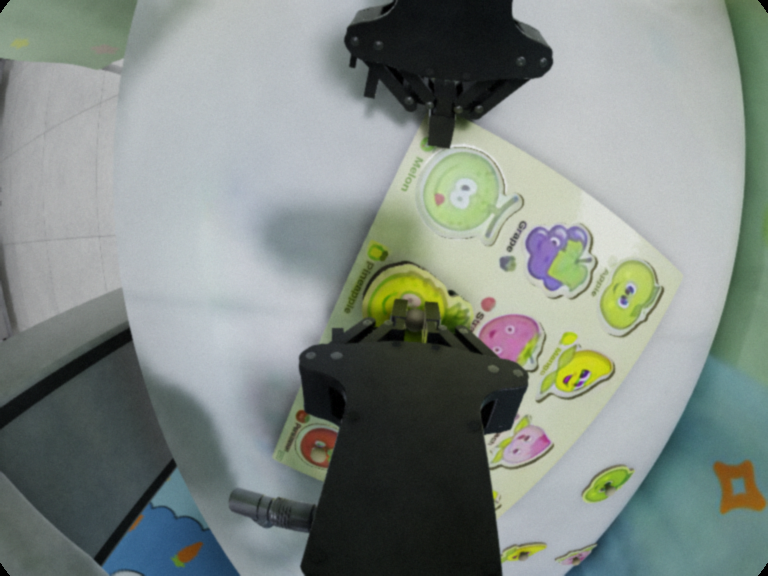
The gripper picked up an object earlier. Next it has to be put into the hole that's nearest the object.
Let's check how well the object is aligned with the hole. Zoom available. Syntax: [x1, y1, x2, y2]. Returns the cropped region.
[340, 230, 520, 410]
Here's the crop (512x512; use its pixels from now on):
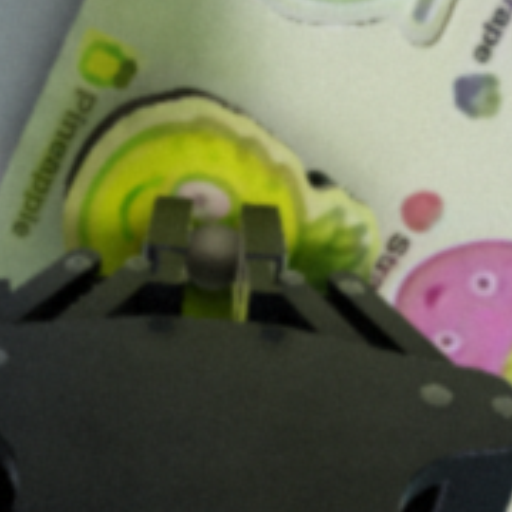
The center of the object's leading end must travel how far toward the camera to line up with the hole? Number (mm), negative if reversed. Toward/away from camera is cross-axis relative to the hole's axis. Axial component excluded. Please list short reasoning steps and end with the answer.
Leading end at [221, 238], hole at [209, 222]
Gap along the axis ≈ 13.2 mm
Pushed straight in, it lands at [220, 216]
Its miss has a component of 5.8 px toward the camera
Scale that way ≈ 4.37 px/mm
Offset = 5.8 / 4.37 = 1.3 mm
Final answer: -1.3
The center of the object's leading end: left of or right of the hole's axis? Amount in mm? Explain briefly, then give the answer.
Leading end at [221, 238], hole at [209, 222]
Gap along the axis ≈ 13.2 mm
Pushed straight in, it lands at [220, 216]
Its miss has a component of 11.1 px right
Scale that way ≈ 4.62 px/mm
Offset = 11.1 / 4.62 = 2.4 mm
Final answer: right, 2.4 mm
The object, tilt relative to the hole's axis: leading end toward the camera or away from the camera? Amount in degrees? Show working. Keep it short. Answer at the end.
Leading end at [221, 238]
10 mm back along its center line: [221, 254]
If it were straight, that would be at [221, 256]
The difference has a component of 2.0 px toward the camera
At about 4.84 px/mm, that's 2.0 / 4.84 = 0.4 mm
Its back end leans asin(0.4 / 10) = 2° that way, so its leading end points away from the camera
Final answer: away, 2°
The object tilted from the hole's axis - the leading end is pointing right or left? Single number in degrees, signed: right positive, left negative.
0
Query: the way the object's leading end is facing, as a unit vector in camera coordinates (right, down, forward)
[0.09, -0.23, 0.97]
